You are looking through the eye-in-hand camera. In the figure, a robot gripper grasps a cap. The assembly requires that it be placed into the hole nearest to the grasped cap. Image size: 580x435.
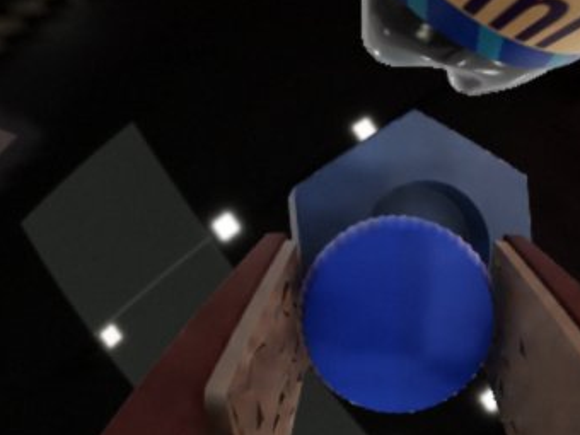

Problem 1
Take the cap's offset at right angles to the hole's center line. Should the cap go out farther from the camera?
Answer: Yes
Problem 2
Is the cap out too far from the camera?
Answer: No
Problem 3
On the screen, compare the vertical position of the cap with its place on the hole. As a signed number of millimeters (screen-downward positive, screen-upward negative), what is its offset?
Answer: +11.4 mm
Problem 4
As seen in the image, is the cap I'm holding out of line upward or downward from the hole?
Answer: downward
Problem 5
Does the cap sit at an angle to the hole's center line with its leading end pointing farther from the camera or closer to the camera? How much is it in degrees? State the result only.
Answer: Farther, 12°
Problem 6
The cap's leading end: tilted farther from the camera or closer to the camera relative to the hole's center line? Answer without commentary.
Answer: Farther
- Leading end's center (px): (393, 301)
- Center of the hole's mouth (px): (428, 250)
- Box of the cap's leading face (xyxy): [308, 215, 477, 380]
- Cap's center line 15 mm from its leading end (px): (399, 324)
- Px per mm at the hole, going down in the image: 4.5
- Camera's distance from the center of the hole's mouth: 9.5 cm
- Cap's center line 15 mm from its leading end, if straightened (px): (423, 317)
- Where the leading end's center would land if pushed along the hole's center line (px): (371, 289)
